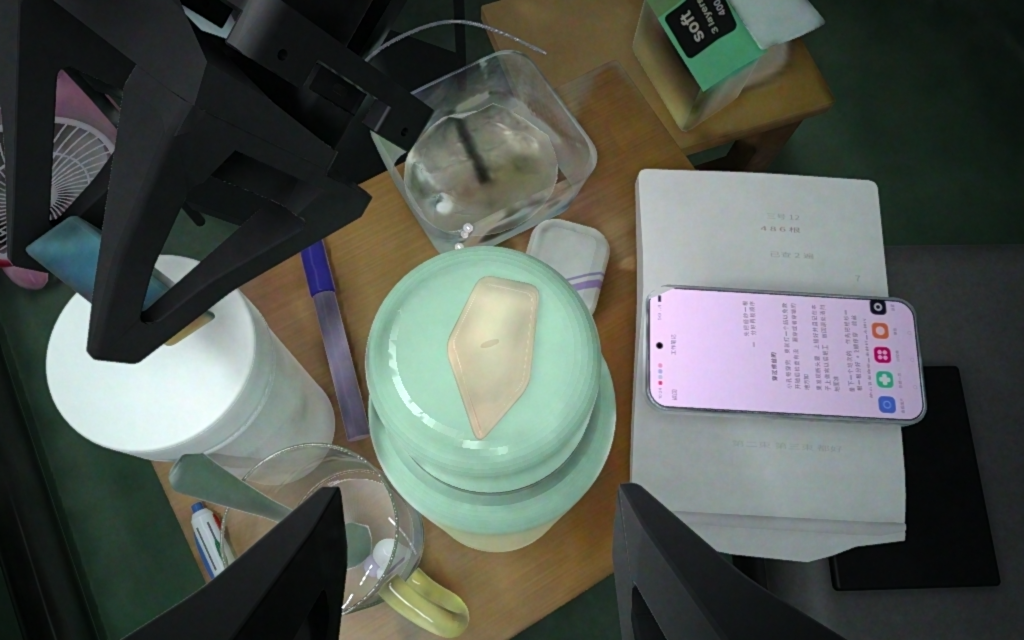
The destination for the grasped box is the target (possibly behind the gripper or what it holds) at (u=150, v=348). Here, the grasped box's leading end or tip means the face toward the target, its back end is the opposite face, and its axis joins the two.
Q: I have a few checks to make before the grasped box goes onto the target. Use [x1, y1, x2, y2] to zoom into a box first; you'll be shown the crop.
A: [0, 150, 490, 640]
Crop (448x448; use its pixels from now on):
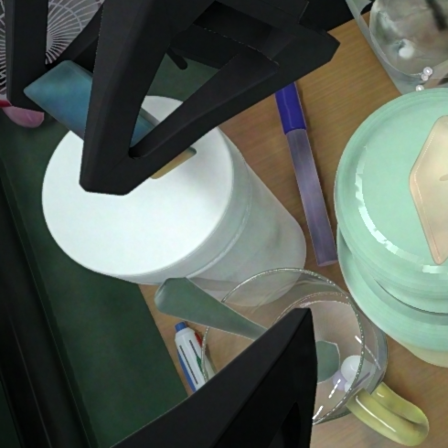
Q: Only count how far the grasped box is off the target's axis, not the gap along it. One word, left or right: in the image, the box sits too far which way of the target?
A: right
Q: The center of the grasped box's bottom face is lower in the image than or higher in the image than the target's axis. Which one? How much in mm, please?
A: higher, 7.8 mm
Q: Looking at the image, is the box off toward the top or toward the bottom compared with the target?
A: It's off toward the top of the image.
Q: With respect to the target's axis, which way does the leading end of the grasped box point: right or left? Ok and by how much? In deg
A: right, 9°
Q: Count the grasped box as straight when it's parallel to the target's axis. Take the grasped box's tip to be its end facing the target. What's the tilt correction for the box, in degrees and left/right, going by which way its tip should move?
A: 9° left
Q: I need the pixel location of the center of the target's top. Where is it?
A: (137, 181)
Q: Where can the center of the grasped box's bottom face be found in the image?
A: (136, 134)
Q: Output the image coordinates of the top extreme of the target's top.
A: (149, 94)
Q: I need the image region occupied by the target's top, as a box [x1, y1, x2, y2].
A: [42, 95, 231, 275]
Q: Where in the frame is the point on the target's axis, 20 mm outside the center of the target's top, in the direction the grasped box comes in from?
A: (114, 167)
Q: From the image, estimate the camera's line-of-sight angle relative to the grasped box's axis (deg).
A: 37°
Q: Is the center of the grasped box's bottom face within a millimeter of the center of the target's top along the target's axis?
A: no
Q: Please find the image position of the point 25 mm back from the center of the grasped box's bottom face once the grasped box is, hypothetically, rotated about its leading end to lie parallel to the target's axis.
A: (102, 108)
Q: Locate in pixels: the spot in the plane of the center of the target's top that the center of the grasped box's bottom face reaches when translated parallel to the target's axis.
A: (172, 162)
